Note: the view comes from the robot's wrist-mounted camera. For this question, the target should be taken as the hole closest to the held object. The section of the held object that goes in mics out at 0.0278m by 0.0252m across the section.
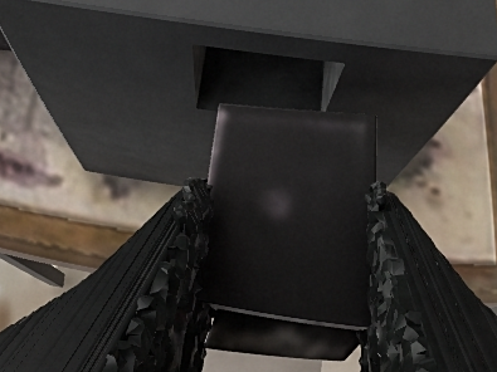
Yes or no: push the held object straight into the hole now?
No. Turn the held object 8° clockwise, as seen from its rear end. Move the held object 7.3 mm left and 4.8 mm away from the camera. Then guide it straight in.
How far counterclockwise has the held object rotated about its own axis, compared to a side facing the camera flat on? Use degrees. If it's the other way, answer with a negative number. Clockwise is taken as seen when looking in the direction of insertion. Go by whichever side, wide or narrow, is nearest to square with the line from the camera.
3
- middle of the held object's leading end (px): (298, 138)
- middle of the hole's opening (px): (263, 88)
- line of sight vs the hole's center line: 66°
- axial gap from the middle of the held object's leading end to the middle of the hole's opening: 11.0 mm
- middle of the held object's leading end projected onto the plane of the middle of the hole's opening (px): (303, 81)
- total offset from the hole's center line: 8.7 mm
